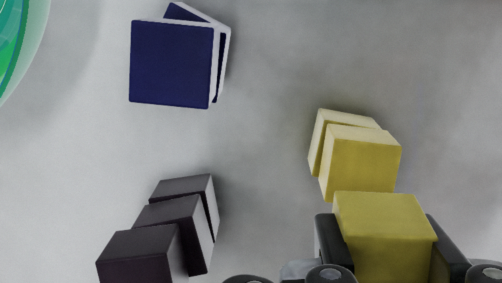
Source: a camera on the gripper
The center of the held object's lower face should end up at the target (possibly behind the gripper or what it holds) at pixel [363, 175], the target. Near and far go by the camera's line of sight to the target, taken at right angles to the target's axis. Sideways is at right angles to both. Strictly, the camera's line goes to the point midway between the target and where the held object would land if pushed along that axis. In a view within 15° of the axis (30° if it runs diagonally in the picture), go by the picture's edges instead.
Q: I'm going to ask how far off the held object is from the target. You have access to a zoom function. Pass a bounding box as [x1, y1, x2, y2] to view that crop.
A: [250, 43, 490, 283]
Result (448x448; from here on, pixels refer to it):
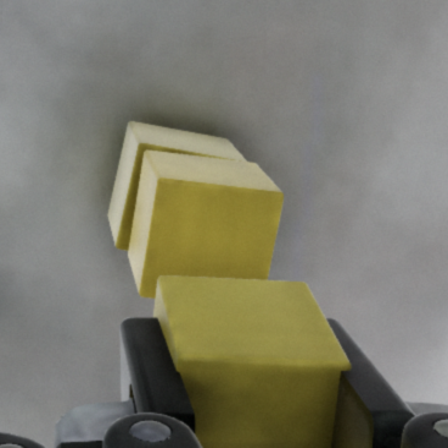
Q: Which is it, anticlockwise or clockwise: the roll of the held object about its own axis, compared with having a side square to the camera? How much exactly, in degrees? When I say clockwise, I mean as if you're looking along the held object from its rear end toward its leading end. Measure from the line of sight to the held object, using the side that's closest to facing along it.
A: clockwise, 23°
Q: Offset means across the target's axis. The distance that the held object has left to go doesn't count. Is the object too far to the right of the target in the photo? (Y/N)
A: N
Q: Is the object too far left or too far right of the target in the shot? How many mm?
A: Left, 5.9 mm
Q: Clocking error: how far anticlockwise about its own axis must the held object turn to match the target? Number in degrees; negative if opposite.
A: -4
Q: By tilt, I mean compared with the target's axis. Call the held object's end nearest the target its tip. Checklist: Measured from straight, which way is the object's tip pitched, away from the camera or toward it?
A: The tip is pitched 7° toward the camera.
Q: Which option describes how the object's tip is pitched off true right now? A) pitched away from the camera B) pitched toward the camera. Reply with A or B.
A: B
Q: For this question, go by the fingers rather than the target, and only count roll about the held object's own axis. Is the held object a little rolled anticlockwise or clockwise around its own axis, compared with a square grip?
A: clockwise
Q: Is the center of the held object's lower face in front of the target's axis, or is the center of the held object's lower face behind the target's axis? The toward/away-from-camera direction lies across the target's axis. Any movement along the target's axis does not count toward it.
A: behind
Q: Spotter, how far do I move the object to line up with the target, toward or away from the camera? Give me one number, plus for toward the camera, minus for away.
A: +5.7 mm
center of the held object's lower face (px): (222, 341)
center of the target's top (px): (211, 246)
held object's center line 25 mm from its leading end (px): (253, 430)
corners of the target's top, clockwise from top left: (157, 177), (286, 192), (262, 313), (138, 298)
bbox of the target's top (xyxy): [138, 177, 286, 313]
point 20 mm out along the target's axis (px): (230, 282)
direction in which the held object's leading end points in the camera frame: [0.02, -0.39, 0.92]
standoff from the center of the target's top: 28.1 mm
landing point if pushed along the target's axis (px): (196, 283)
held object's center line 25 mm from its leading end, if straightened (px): (254, 410)
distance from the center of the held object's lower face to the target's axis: 8.2 mm
